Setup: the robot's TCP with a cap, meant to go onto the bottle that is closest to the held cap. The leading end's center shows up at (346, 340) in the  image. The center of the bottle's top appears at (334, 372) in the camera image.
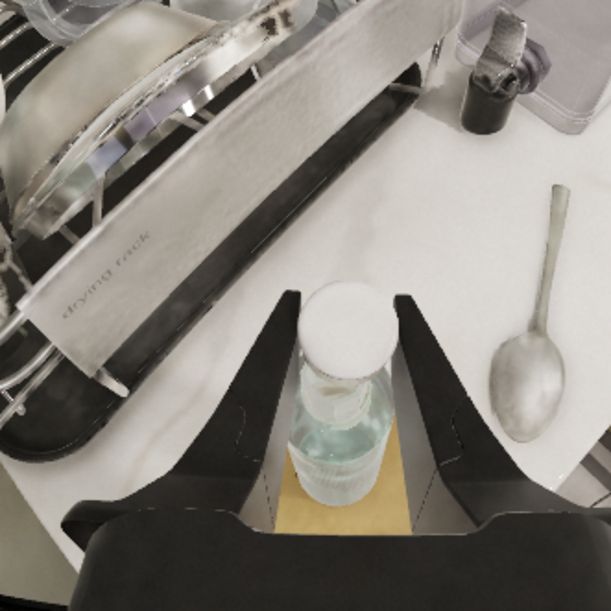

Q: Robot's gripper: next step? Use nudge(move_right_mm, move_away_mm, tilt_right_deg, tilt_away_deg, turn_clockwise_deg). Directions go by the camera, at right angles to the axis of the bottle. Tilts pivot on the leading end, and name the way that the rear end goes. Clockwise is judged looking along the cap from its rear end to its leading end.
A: nudge(-3.0, -5.0, 0, 15, 0)
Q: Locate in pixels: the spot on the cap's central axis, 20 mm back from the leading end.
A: (348, 329)
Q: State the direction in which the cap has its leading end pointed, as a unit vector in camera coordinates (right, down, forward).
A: [-0.09, 0.18, 0.98]
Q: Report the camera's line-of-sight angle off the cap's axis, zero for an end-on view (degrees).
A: 7°
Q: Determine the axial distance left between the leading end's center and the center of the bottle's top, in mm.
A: 10.4 mm
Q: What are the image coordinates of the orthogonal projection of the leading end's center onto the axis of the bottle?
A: (334, 359)
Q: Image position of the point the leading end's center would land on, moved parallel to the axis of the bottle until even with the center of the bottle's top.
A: (346, 354)
